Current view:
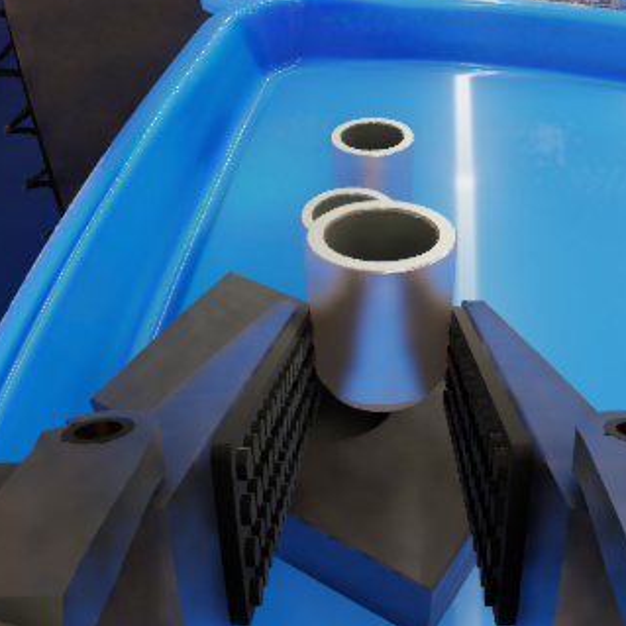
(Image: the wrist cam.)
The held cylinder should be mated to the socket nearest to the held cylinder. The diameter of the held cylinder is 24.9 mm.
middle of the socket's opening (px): [334, 388]
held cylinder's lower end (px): [381, 375]
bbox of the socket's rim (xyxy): [269, 343, 399, 440]
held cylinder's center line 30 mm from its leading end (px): [381, 237]
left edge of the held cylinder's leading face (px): [325, 378]
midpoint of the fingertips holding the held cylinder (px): [381, 358]
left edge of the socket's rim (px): [269, 392]
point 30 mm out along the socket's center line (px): [325, 277]
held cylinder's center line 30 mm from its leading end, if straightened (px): [380, 249]
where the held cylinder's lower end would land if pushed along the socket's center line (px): [381, 414]
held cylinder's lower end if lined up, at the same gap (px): [331, 349]
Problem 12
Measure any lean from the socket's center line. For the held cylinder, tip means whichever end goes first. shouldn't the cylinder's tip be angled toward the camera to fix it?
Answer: no
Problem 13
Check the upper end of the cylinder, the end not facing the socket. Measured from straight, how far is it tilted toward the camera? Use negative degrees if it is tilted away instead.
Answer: -7°
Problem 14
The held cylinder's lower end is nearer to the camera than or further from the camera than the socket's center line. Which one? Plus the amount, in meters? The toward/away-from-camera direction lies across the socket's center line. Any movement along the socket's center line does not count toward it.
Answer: nearer, 0.0078 m
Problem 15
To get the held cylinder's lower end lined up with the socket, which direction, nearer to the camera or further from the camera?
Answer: further
